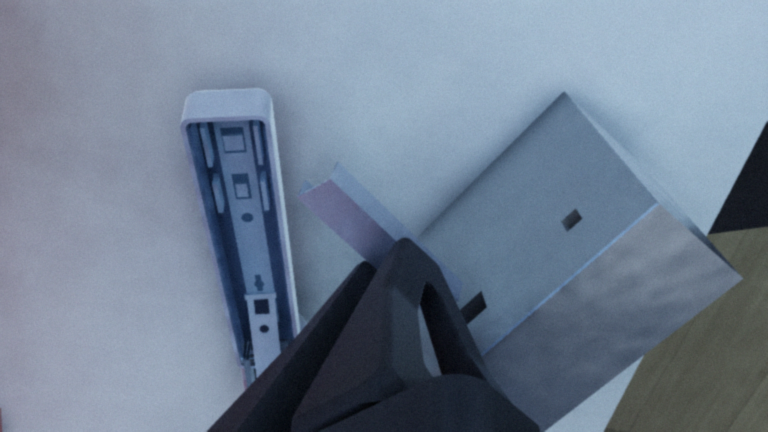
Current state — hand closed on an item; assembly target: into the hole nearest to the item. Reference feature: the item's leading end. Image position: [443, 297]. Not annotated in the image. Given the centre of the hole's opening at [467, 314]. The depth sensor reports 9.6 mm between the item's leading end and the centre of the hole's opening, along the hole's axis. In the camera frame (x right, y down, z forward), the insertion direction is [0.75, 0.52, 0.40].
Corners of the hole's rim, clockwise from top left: [448, 320], [481, 290], [486, 307], [452, 337]
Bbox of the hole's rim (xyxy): [448, 290, 486, 337]
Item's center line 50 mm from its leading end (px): [319, 182]
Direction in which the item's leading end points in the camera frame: [0.65, 0.63, 0.42]
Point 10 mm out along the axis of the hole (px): [441, 297]
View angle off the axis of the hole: 56.3°
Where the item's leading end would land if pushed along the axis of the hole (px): [467, 313]
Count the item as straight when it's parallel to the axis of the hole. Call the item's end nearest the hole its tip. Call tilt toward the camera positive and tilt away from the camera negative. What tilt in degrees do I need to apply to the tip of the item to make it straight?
+2.5°
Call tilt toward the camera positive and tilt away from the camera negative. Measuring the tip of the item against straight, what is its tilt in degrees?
-2.5°
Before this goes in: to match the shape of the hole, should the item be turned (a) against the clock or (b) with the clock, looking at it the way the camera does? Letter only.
a
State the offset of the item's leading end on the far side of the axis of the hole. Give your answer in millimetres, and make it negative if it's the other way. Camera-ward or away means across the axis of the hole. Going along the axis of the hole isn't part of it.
0.1
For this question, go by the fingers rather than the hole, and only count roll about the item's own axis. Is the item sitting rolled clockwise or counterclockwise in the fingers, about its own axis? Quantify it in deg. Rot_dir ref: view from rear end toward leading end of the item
Clockwise, 12.9°
